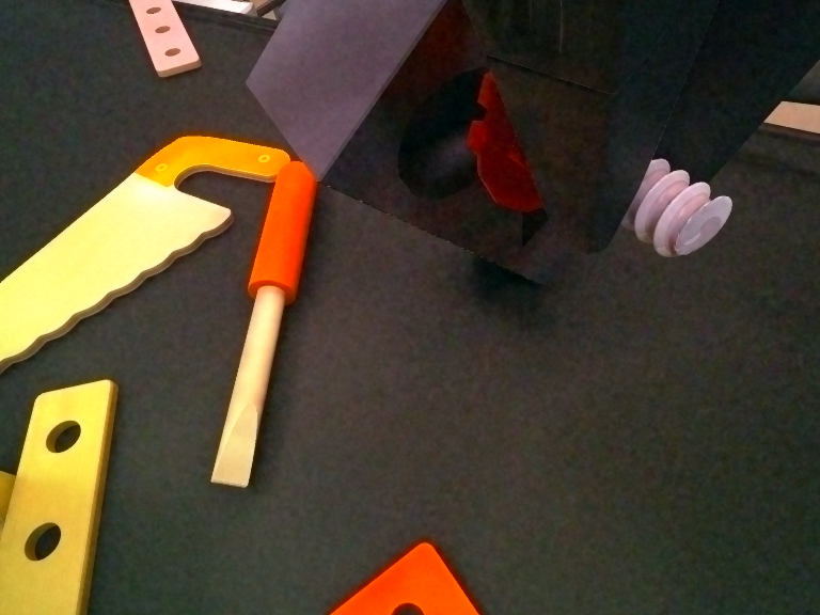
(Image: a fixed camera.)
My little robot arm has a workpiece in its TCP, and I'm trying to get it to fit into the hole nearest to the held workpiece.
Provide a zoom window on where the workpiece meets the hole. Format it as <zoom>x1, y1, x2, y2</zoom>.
<zoom>260, 0, 730, 470</zoom>
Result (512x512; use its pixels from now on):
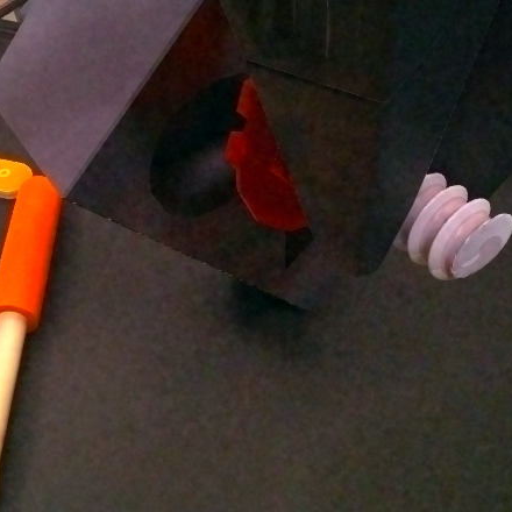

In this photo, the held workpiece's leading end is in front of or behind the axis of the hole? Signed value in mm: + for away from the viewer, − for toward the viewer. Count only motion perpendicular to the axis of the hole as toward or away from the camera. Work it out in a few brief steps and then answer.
Leading end at (283, 123), hole at (216, 152)
Gap along the axis ≈ 12.7 mm
Pushed straight in, it lands at (245, 93)
Its miss has a component of 12.6 px toward the viewer
Scale that way ≈ 3.08 px/mm
Offset = 12.6 / 3.08 = 4.1 mm
=> -4.1

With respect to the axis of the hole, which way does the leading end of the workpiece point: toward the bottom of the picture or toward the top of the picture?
down

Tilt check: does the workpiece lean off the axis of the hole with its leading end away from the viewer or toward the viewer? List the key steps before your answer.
If it were straight, the workpiece would be seen about 53° from end-on
It's seen about 41° from end-on
Its back end leans 53 - 41 = 12° toward the viewer, so its leading end points away from the viewer
=> away
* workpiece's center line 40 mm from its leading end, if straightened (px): (441, 248)
